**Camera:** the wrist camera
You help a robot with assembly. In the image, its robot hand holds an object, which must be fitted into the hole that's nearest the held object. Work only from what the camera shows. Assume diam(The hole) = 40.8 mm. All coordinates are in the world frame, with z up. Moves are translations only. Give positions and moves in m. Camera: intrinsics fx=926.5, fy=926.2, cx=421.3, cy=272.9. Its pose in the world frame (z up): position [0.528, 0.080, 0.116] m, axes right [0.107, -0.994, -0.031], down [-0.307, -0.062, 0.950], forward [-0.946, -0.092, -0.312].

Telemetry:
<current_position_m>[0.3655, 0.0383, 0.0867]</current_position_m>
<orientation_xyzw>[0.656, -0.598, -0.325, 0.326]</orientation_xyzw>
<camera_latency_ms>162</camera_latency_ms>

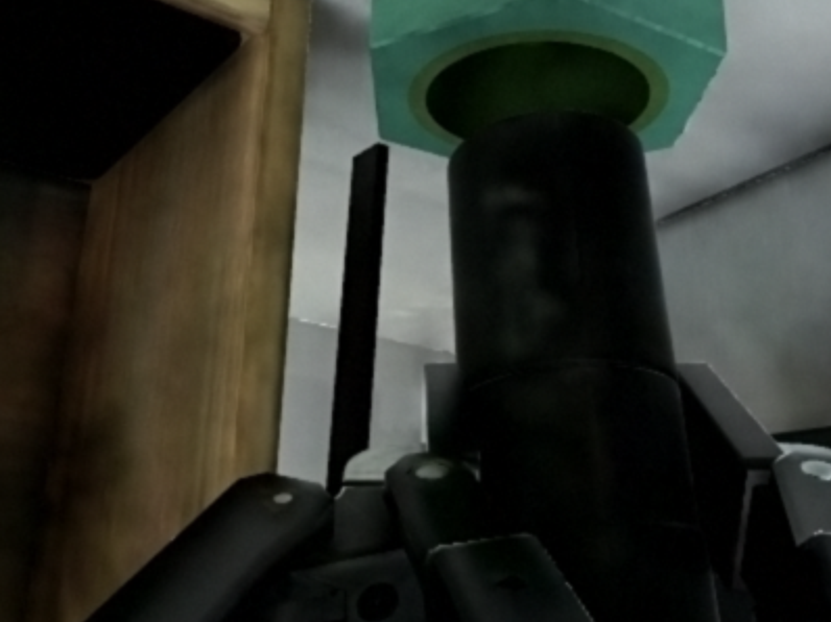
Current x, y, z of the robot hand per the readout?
[0.3655, 0.0383, 0.0867]
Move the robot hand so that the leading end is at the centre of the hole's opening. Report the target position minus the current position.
[0.0097, 0.0037, -0.0077]
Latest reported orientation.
[0.656, -0.598, -0.325, 0.326]
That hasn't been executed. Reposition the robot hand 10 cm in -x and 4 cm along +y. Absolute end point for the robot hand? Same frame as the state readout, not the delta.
[0.2655, 0.0783, 0.0867]
